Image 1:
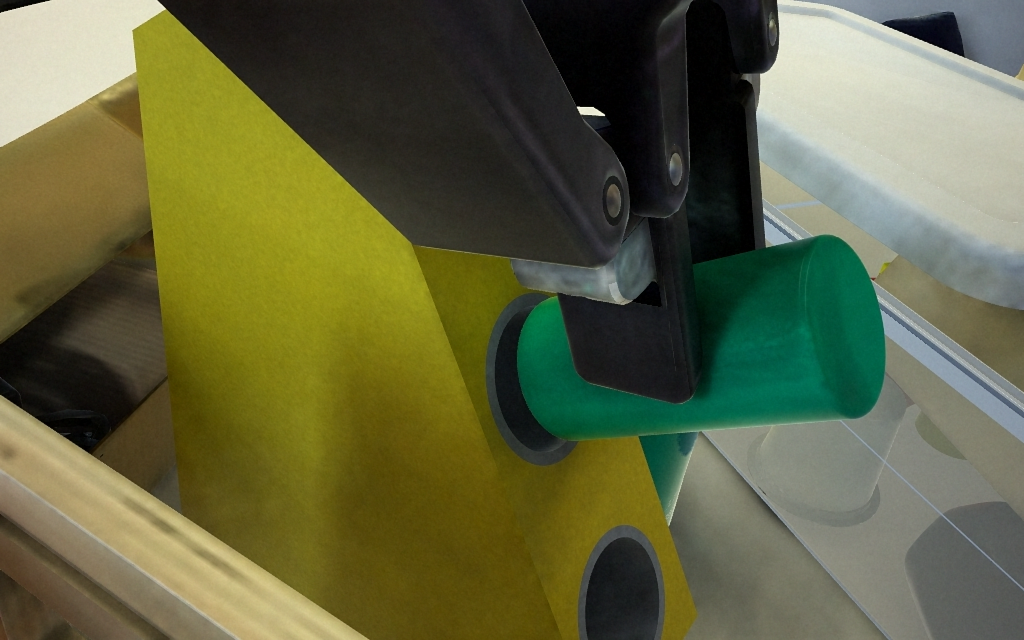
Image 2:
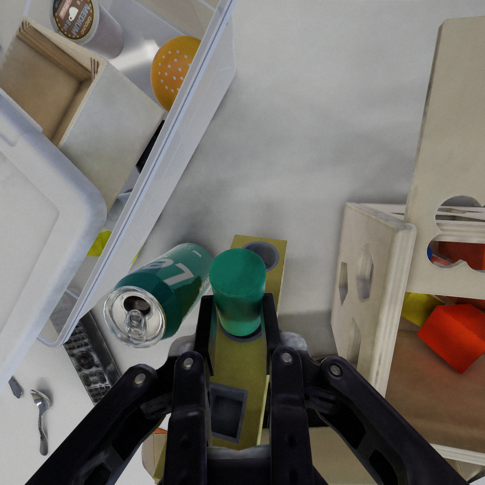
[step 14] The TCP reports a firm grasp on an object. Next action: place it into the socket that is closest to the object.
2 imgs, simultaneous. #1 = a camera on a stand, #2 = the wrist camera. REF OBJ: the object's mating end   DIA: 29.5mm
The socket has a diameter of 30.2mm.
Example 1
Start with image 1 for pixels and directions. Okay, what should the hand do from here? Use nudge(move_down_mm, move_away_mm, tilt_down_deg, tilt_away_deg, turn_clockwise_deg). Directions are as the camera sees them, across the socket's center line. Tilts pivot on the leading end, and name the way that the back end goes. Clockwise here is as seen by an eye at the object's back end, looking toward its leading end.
nudge(1.6, -1.2, 3, 5, 0)
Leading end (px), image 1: (564, 368)
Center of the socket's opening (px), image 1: (542, 378)
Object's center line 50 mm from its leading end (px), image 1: (792, 332)
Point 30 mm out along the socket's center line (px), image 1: (670, 367)
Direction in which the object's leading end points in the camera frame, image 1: [-0.71, 0.16, 0.69]
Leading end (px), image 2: (240, 315)
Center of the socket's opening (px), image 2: (244, 317)
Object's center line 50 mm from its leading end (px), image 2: (237, 279)
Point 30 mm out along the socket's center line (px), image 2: (241, 295)
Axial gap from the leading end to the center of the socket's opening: 5 mm
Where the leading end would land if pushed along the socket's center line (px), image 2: (241, 318)
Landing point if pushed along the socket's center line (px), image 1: (545, 370)
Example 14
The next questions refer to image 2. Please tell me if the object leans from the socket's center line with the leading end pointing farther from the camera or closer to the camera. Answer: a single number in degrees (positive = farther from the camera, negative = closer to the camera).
5
